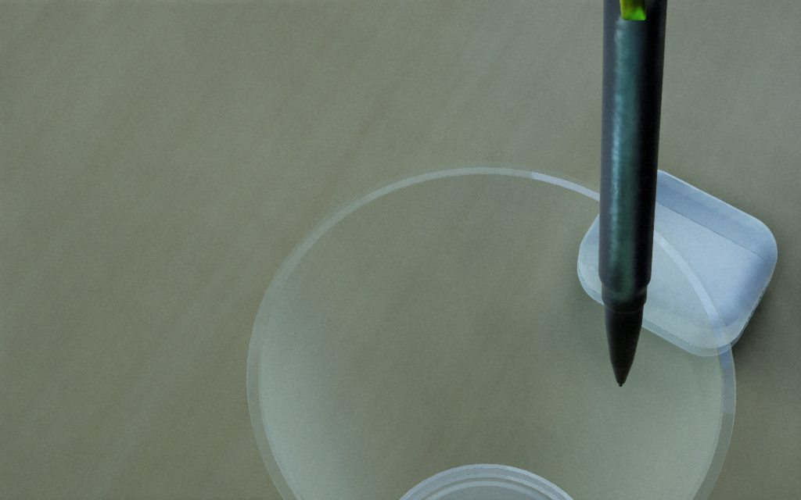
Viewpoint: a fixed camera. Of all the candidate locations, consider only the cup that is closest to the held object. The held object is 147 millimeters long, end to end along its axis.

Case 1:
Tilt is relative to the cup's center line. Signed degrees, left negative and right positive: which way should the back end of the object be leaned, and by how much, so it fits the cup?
+5°

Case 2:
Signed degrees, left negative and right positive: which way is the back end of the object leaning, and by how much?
-5°

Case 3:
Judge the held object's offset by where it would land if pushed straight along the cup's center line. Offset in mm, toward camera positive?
2 mm

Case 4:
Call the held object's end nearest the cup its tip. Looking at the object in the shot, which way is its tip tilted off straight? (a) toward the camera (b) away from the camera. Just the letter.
a

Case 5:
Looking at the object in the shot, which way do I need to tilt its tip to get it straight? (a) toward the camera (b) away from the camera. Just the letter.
b

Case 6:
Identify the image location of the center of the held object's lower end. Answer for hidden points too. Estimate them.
(620, 385)

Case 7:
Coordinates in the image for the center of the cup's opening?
(488, 363)

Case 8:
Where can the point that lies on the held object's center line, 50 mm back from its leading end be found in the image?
(624, 197)

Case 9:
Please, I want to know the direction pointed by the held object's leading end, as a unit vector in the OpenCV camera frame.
[0.10, 0.67, 0.73]

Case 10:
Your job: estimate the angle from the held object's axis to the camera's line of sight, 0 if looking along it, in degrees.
37°

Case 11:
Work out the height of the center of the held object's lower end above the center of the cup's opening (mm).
2 mm

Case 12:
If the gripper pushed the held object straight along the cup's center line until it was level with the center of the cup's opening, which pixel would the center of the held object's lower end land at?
(619, 391)

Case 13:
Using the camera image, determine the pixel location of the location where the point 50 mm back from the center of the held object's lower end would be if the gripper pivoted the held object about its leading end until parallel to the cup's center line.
(650, 234)
